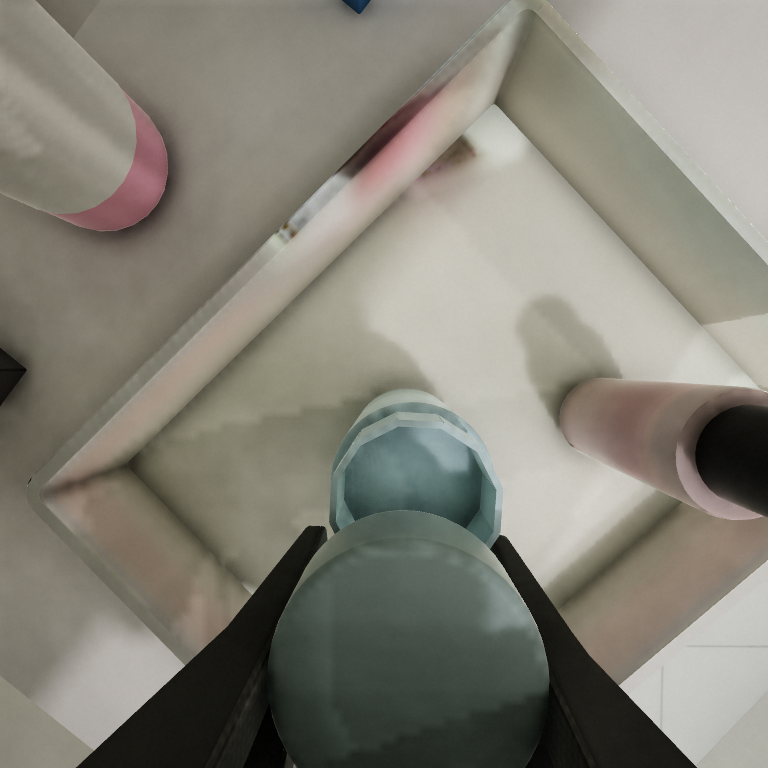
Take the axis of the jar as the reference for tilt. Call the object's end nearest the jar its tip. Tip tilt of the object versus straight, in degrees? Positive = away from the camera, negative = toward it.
+4°
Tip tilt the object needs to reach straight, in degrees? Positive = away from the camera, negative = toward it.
-4°
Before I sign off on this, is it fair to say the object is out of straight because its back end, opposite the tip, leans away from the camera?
No
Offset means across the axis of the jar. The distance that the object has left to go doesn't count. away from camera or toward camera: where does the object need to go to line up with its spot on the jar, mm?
toward camera, 18.7 mm
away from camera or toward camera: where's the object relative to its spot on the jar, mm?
away from camera, 18.7 mm
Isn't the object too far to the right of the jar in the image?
No
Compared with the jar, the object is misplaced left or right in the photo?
Left
